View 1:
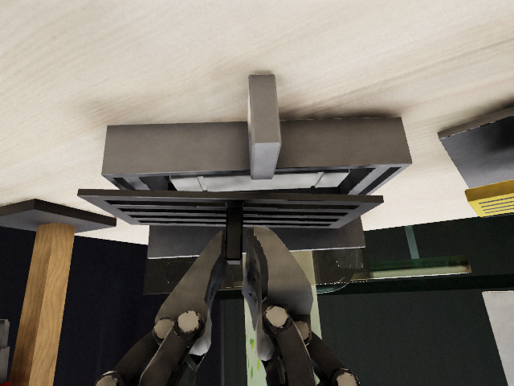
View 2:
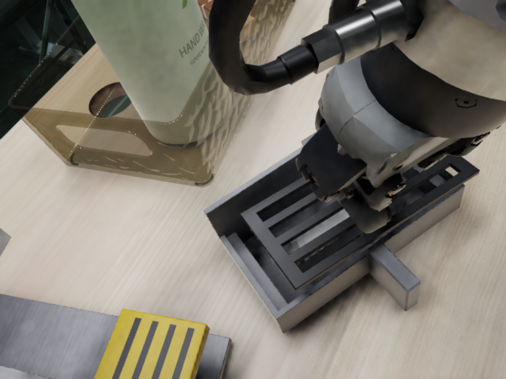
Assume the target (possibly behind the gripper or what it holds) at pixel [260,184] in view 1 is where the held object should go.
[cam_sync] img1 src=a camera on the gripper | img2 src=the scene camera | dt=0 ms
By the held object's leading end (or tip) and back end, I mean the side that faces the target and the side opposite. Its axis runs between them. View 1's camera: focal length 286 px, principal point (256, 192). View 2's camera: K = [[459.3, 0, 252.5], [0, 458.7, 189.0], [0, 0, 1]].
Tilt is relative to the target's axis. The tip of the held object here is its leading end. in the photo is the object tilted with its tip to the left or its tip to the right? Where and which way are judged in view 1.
right
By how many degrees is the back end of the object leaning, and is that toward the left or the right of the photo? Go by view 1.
4°, toward the left.
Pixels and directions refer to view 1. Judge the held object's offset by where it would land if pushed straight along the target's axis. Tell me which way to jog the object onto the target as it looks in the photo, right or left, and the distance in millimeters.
Right, 14 millimeters
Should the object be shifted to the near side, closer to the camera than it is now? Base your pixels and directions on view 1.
No
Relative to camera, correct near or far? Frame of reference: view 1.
Far
